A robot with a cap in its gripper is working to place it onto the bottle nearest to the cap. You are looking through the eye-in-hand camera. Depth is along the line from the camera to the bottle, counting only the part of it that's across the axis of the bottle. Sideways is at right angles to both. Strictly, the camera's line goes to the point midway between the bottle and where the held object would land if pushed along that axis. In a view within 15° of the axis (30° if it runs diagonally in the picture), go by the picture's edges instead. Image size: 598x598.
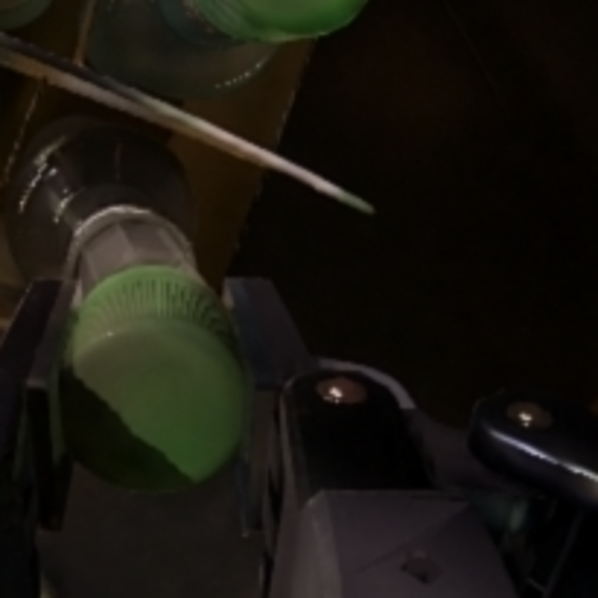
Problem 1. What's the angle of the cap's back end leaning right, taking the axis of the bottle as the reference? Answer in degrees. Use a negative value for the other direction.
-9
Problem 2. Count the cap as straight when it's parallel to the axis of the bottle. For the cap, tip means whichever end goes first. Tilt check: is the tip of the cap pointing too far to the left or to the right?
right
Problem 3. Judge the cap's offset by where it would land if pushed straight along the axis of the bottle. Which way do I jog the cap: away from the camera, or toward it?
toward
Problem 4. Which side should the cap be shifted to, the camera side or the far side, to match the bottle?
The camera side, 4.0 mm.
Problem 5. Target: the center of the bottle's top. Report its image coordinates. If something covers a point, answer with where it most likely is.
(149, 310)
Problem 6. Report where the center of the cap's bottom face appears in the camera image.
(153, 342)
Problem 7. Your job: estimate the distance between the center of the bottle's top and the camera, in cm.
10.4 cm
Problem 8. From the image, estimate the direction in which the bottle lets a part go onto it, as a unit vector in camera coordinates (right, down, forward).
[-0.14, -0.33, 0.94]
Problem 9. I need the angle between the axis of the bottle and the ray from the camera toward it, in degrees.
22°
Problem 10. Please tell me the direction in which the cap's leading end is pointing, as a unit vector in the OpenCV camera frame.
[0.03, -0.34, 0.94]
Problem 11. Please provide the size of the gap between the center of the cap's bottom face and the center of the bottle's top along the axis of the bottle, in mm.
2.7 mm
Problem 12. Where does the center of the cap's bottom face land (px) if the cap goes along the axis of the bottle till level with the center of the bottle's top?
(150, 336)
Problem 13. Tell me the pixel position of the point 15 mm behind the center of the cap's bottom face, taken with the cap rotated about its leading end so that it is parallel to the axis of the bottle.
(172, 385)
